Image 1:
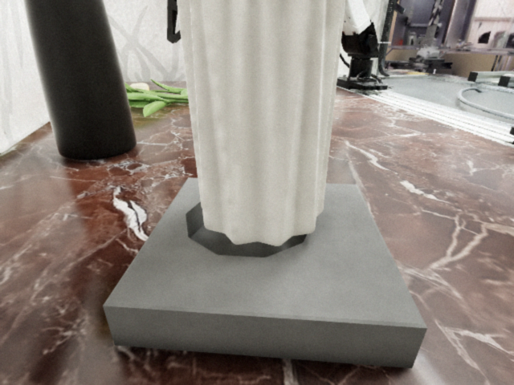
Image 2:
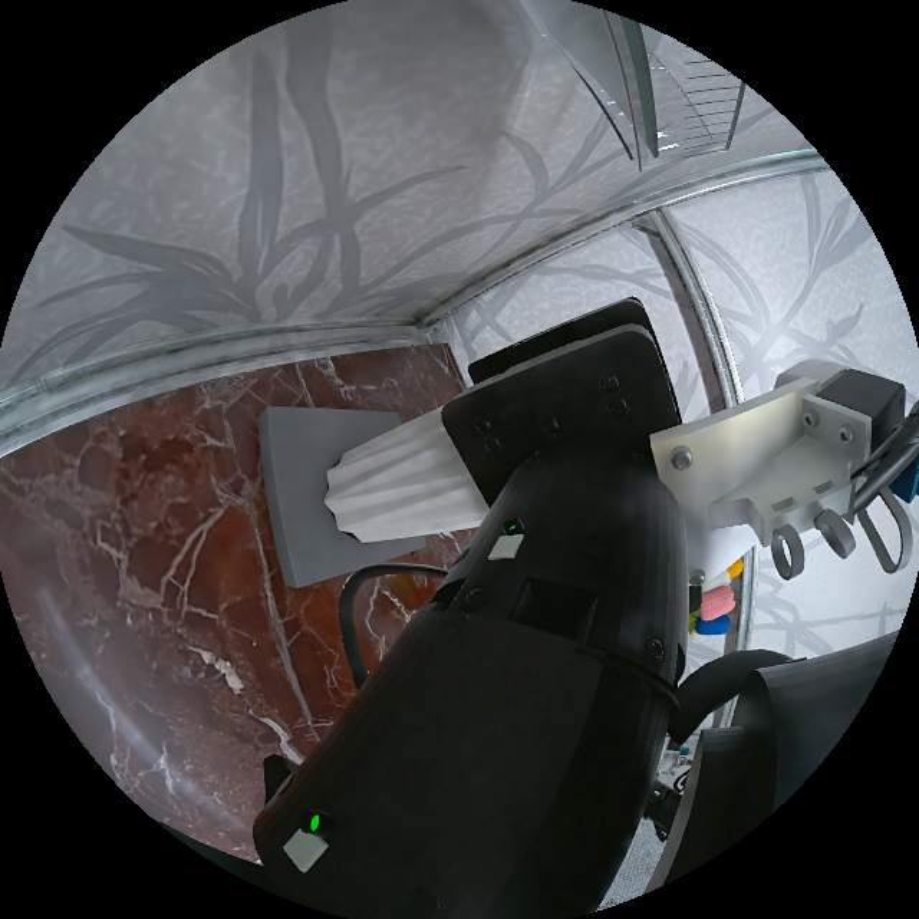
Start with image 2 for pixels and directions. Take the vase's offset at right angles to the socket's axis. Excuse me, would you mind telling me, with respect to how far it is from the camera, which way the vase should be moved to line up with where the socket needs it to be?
Farther from the camera
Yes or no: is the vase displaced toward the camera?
Yes
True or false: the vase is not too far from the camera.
True
